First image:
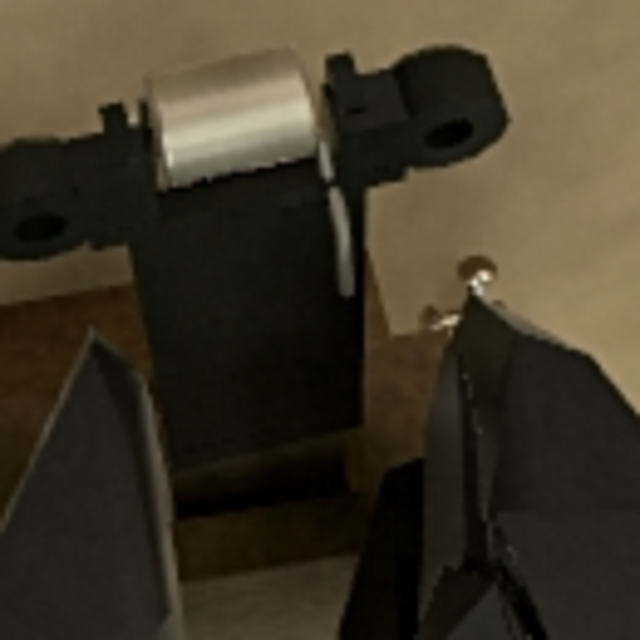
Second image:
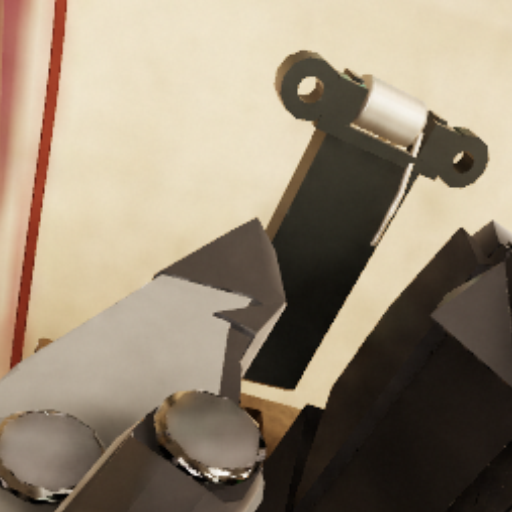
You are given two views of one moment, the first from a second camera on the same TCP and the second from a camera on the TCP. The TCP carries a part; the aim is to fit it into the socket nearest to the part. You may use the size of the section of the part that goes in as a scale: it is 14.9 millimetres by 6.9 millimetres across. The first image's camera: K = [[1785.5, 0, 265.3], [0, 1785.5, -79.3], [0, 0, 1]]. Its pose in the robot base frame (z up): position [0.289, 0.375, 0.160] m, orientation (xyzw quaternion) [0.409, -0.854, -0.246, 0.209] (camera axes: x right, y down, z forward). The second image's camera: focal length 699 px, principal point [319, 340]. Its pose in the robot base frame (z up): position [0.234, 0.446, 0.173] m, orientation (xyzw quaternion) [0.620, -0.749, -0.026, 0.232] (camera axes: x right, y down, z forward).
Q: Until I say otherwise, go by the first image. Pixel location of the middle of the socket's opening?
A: [259, 451]
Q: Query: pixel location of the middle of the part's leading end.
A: [259, 414]
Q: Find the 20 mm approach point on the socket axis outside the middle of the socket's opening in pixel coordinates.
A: [251, 375]
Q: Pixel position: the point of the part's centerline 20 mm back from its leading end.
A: [248, 303]
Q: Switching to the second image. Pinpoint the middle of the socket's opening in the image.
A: [217, 417]
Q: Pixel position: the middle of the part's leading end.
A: [244, 374]
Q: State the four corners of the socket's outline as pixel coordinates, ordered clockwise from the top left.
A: [168, 385], [261, 410], [266, 448], [167, 424]
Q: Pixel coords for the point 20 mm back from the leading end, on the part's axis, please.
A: [299, 271]
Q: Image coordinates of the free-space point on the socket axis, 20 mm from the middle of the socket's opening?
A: [268, 328]
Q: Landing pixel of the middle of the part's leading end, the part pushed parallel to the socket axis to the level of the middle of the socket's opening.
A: [219, 417]
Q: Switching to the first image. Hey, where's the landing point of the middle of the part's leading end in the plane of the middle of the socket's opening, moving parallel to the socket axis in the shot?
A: [262, 451]
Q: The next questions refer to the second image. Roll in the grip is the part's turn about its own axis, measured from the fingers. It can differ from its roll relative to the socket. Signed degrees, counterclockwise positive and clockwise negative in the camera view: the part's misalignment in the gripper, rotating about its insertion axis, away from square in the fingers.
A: 10°
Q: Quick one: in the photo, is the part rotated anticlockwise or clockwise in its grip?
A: It's rotated anticlockwise in its grip.
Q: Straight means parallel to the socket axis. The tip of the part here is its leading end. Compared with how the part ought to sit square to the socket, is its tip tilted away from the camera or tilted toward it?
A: Toward it
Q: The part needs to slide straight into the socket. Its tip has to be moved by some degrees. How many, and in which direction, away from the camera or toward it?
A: 5 degrees, away from the camera.
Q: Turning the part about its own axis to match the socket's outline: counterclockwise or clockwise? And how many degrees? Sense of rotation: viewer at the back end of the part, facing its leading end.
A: 5° clockwise
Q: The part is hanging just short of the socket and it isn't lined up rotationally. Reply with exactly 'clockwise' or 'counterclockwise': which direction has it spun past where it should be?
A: counterclockwise
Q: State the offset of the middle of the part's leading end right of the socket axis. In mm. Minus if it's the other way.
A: 0.3
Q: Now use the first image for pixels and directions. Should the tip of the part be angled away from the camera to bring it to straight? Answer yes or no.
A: yes
